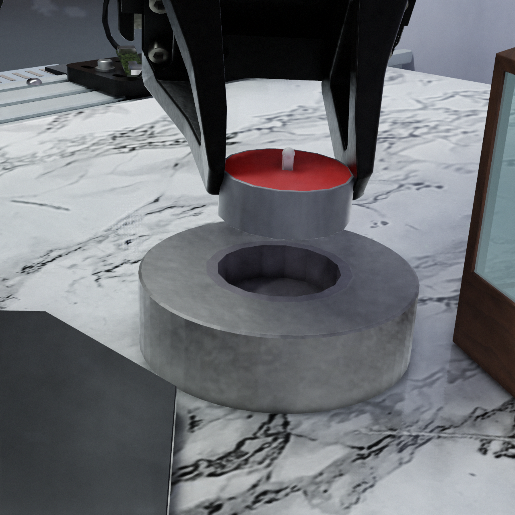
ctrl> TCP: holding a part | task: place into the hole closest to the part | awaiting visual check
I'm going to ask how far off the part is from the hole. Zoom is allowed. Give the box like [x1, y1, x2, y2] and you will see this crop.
[130, 120, 450, 440]
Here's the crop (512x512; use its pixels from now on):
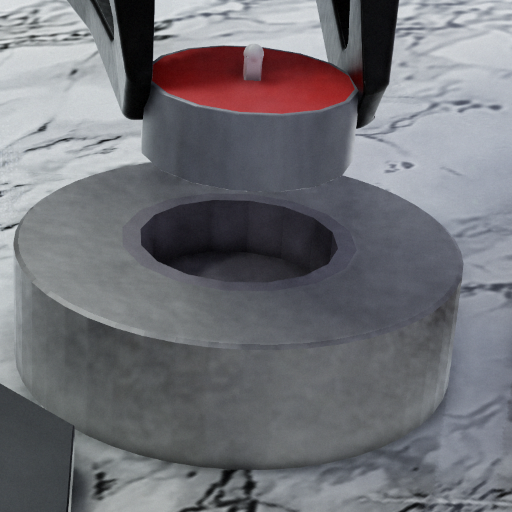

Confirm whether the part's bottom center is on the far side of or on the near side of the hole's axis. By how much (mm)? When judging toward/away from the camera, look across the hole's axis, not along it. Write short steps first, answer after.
Bottom at x=245, y=151, hole at x=238, y=238
Gap along the axis ≈ 25.9 mm
Pushed straight in, it lands at x=237, y=278
Its miss has a component of 40.0 px to the near side
Scale that way ≈ 2.19 px/mm
Offset = 40.0 / 2.19 = 18.3 mm
=> 18.3 mm to the near side

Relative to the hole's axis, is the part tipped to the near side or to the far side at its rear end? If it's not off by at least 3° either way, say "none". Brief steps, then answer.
If it were straight, the part would be seen about 69° from end-on
It's seen about 69° from end-on
Its rear end leans 69 - 69 = 0°
=> none

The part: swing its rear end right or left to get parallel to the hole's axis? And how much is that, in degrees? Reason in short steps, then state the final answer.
Bottom at x=245, y=151
20 mm back along its center line: x=254, y=45
If it were straight, that would be at x=252, y=45
The difference has a component of 2.4 px right
At about 5.68 px/mm, that's 2.4 / 5.68 = 0.4 mm
Its rear end leans asin(0.4 / 20) = 1° that way, so its bottom points left
=> 1° left

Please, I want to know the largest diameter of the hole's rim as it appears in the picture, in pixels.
196

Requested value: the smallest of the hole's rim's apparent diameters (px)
81

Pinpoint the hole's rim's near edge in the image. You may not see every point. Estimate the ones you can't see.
x=235, y=282

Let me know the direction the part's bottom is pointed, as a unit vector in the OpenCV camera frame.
[-0.07, 0.91, 0.41]

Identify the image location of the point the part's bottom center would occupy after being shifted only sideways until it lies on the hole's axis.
x=245, y=117
